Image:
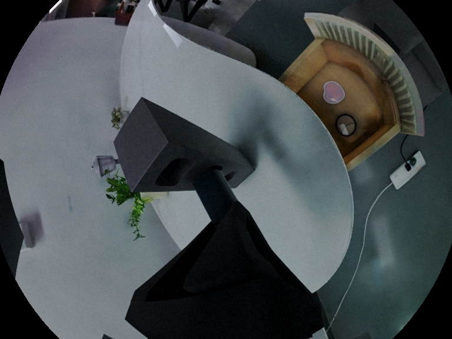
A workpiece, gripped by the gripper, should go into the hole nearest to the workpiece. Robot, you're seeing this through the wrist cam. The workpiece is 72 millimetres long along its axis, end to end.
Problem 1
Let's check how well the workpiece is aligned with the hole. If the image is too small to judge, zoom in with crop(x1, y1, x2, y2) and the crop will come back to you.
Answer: crop(160, 140, 260, 240)
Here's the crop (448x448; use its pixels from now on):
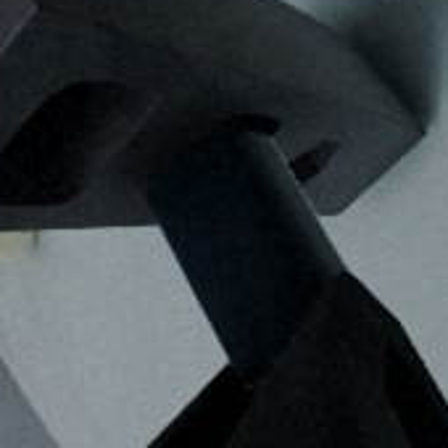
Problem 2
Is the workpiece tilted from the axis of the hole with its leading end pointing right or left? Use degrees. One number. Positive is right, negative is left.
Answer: 8
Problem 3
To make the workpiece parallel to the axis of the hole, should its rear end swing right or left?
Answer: Right
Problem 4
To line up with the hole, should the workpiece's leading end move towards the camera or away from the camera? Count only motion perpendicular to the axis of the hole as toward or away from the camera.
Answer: Away
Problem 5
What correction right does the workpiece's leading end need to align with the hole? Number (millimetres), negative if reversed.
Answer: 1.7
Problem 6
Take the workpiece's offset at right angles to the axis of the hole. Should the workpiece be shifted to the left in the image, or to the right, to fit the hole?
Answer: It should be shifted to the right.
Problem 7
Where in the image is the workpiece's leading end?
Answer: (205, 166)
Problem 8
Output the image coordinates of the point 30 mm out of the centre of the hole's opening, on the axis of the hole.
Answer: (313, 292)
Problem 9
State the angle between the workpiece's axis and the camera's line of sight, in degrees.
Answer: 70
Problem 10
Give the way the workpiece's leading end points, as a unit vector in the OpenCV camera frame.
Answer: [-0.48, -0.81, 0.33]
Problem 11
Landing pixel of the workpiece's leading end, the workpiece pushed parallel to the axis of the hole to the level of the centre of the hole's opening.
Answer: (195, 152)
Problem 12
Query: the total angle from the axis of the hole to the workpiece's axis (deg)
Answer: 8
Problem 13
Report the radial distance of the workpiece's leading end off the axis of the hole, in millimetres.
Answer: 9.3
